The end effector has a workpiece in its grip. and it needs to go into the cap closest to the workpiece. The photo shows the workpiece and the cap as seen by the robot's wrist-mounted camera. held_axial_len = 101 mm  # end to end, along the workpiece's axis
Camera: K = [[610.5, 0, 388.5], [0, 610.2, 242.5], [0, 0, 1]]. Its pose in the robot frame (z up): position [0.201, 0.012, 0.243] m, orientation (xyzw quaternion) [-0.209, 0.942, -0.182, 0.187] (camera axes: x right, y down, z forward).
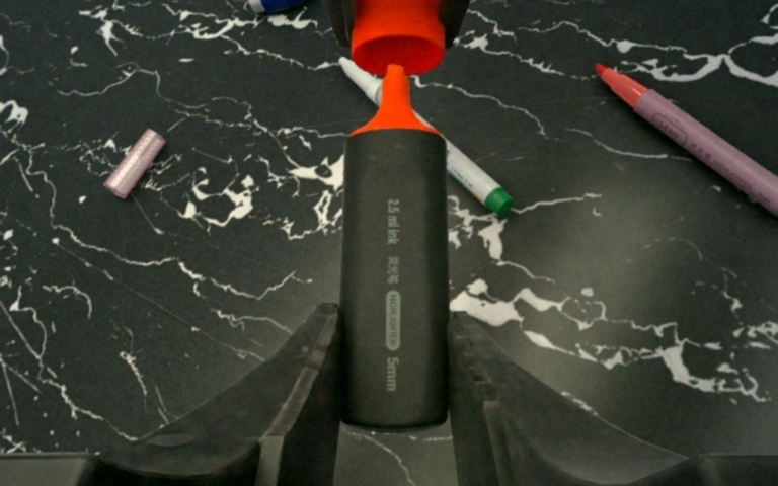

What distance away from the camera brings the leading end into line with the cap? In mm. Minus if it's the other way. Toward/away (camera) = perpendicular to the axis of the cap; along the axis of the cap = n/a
-0.1

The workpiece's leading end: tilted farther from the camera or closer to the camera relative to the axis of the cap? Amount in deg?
5° closer

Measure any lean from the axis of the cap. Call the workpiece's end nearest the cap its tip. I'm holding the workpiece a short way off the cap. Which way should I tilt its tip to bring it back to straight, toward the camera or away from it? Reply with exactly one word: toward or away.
away

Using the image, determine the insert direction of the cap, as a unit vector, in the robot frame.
[0.46, -0.88, -0.04]

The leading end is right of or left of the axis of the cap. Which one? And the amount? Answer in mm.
0.6 mm left

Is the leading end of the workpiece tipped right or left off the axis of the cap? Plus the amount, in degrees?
1° left

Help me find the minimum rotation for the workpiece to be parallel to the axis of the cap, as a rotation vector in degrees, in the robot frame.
[4, 2, 0]

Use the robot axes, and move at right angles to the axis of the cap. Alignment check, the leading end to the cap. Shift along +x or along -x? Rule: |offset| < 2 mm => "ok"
ok

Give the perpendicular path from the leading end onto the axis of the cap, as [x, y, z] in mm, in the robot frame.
[-0.5, -0.3, 0.0]
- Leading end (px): (395, 64)
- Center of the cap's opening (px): (397, 56)
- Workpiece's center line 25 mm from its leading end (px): (395, 138)
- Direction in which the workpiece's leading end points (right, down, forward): [0.01, -0.92, 0.39]
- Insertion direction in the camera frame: [0.03, -0.88, 0.47]
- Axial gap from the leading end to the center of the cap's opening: 2.8 mm
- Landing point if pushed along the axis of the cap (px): (395, 56)
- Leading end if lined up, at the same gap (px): (397, 63)
